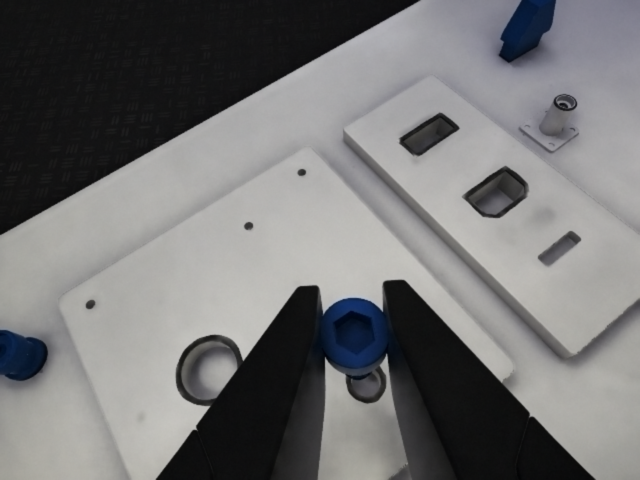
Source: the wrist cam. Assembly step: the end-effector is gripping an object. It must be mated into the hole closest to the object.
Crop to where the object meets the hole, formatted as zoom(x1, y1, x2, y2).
zoom(320, 330, 420, 430)
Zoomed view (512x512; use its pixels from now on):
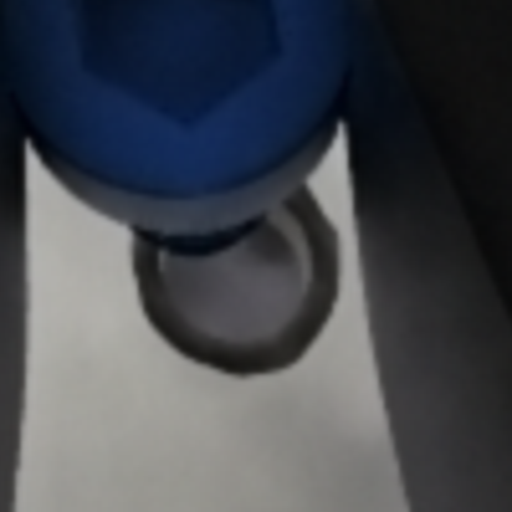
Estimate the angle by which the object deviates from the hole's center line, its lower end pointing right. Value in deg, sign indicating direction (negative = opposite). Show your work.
Lower end at (189, 164)
20 mm back along its center line: (178, 60)
If it were straight, that would be at (190, 63)
The difference has a component of 12.3 px left
At about 26.52 px/mm, that's 12.3 / 26.52 = 0.5 mm
Its rear end leans asin(0.5 / 20) = 1° that way, so its lower end points right
So: 1
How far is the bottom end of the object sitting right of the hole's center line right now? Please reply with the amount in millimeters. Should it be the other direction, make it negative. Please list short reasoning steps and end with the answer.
Lower end at (189, 164), hole at (235, 260)
Gap along the axis ≈ 31.1 mm
Pushed straight in, it lands at (188, 264)
Its miss has a component of 47.0 px left
Scale that way ≈ 16.92 px/mm
Offset = 47.0 / 16.92 = 2.8 mm
So: -2.8
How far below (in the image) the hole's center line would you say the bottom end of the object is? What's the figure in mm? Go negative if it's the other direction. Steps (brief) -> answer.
Lower end at (189, 164), hole at (235, 260)
Gap along the axis ≈ 31.1 mm
Pushed straight in, it lands at (188, 264)
Its miss has a component of 2.8 px down in the image
Scale that way ≈ 17.66 px/mm
Offset = 2.8 / 17.66 = 0.2 mm
So: 0.2
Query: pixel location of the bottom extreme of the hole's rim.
(239, 342)
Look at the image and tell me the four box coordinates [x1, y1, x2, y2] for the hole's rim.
[160, 183, 311, 340]
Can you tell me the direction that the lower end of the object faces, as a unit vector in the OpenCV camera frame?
[0.10, 0.46, 0.88]
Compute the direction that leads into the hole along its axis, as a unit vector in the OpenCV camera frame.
[0.08, 0.45, 0.89]
